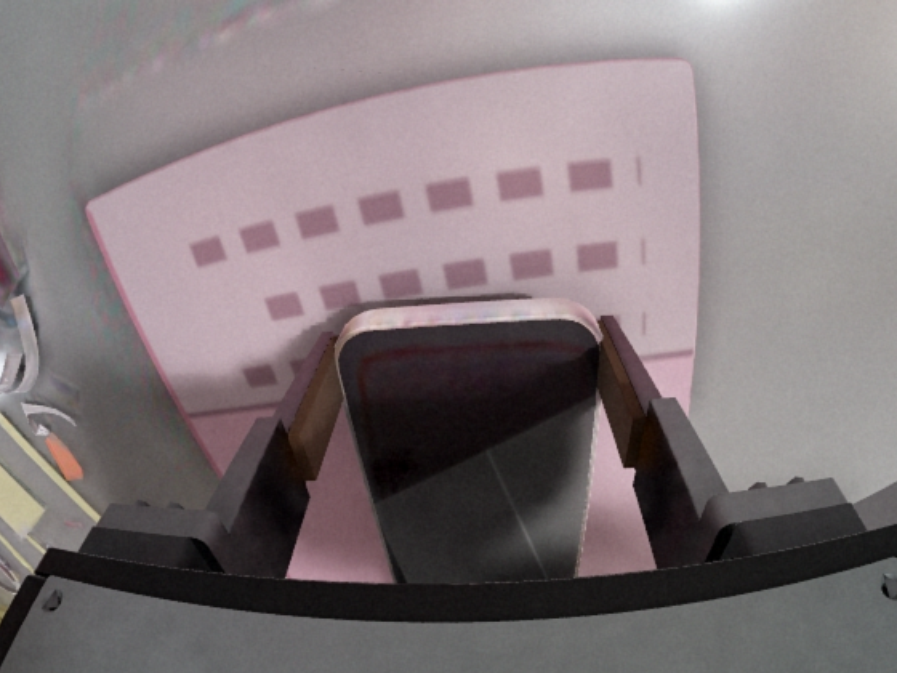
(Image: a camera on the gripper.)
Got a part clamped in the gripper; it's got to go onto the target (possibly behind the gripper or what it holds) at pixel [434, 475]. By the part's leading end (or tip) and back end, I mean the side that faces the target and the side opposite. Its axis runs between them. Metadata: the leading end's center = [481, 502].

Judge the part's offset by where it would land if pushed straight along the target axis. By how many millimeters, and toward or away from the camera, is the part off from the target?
9.3 mm toward the camera.

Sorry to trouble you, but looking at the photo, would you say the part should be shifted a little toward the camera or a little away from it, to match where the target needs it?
away

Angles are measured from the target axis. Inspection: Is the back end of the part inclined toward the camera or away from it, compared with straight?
The back end is inclined 2° toward the camera.

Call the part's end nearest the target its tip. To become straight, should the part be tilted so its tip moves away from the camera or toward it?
It should be tilted so its tip moves toward the camera.

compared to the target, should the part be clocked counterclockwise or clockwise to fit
counterclockwise

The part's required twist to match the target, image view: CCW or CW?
CCW

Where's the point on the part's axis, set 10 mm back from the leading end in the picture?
[480, 522]

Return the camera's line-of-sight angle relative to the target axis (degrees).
46°

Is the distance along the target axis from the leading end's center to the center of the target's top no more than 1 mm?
no

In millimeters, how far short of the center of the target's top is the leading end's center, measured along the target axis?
21.4 mm

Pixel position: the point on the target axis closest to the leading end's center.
[430, 514]

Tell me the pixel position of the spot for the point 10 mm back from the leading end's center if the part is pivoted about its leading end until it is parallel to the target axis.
[480, 522]

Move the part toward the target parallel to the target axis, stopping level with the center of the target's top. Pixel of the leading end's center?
[481, 462]
